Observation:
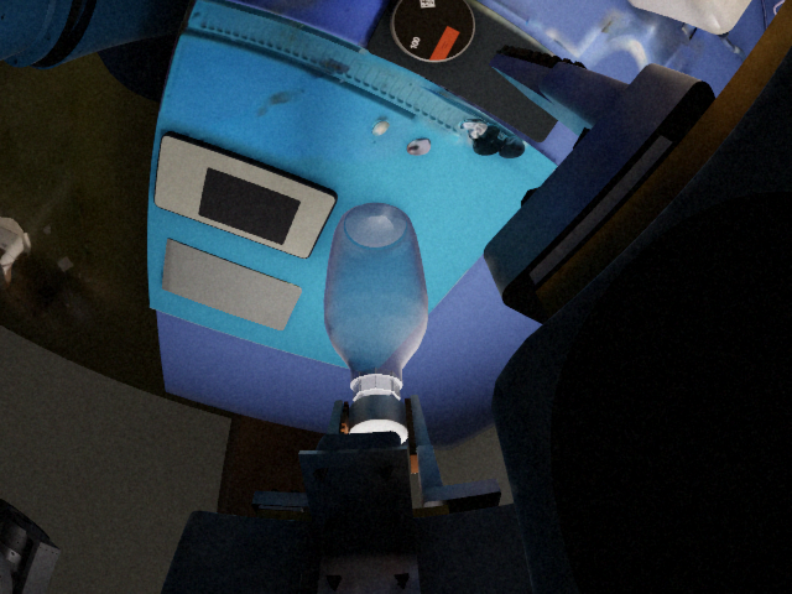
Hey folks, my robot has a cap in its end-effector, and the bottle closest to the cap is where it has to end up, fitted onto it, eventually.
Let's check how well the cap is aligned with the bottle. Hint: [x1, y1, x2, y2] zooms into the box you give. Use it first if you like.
[340, 350, 470, 480]
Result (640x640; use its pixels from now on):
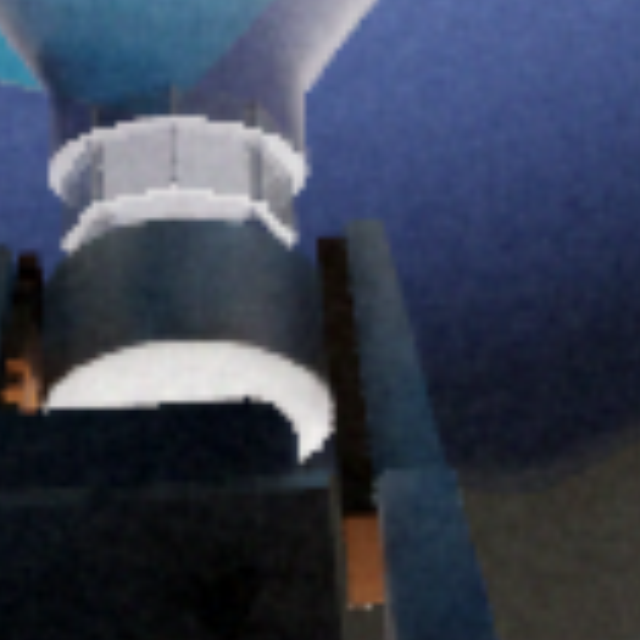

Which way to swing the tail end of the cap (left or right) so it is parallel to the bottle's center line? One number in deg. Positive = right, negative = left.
-0.1

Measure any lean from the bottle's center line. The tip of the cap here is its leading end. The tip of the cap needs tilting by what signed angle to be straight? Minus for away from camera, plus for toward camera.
+11.9°

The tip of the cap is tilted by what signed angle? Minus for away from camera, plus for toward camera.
-11.9°

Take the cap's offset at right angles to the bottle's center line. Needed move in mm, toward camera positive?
3.4 mm

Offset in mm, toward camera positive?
-3.4 mm

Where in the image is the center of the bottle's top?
(179, 243)

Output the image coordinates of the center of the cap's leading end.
(184, 299)

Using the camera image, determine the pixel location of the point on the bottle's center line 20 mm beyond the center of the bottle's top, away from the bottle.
(182, 418)

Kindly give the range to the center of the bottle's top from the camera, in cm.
18.1 cm

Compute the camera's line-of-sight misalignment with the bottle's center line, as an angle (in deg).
63.3°

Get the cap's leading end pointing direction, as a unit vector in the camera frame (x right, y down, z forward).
[-0.05, -0.56, 0.82]

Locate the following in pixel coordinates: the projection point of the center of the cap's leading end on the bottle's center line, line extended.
(179, 285)

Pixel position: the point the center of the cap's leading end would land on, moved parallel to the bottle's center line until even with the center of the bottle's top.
(183, 257)
